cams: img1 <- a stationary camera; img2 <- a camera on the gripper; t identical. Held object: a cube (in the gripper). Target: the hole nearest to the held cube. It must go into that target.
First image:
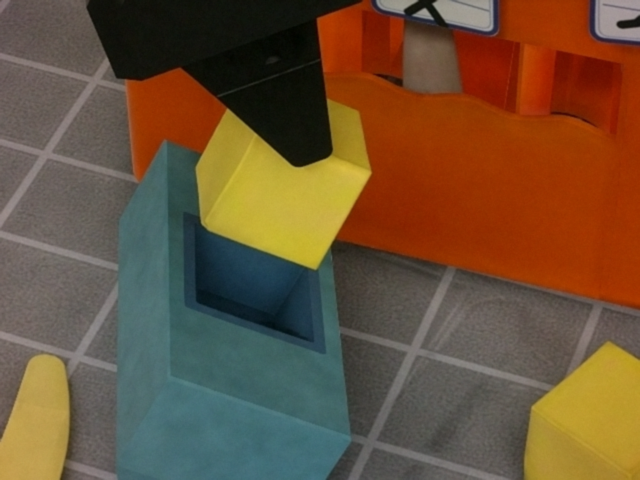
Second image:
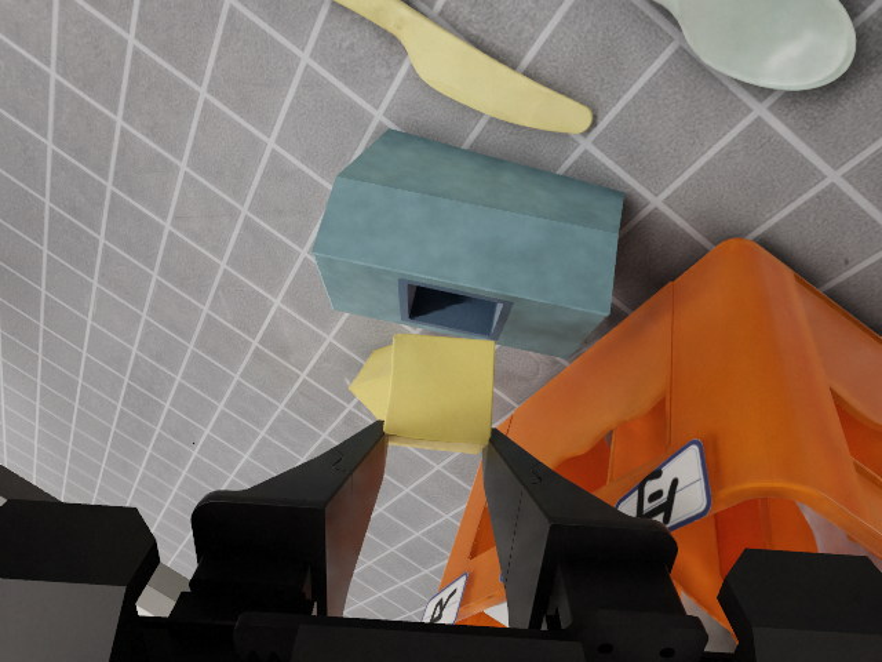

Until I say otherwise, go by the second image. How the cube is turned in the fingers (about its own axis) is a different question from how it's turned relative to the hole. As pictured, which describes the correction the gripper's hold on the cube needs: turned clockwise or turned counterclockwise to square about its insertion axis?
It needs to be turned counterclockwise.
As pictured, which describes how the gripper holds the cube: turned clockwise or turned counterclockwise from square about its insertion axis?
It's held turned clockwise from square.
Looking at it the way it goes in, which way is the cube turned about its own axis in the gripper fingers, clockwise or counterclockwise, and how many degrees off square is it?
2° clockwise
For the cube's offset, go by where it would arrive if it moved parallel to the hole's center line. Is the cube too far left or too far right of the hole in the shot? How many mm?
Left, 0.8 mm
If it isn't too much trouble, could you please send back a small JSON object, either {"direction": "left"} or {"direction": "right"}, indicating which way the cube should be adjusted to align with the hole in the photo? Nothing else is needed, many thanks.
{"direction": "right"}
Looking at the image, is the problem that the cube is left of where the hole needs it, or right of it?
It's left of it.
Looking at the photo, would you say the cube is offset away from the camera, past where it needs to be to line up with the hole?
No
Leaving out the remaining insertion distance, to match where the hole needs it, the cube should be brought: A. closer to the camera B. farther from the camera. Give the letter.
B
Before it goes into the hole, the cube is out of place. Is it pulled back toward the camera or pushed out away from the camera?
Pulled back
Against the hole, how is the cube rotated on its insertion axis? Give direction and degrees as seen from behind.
Clockwise 2°
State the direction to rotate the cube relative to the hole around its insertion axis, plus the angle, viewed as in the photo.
counterclockwise, 2°
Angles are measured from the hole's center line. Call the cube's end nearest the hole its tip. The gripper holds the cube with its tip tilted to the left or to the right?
The tip is tilted to the left.
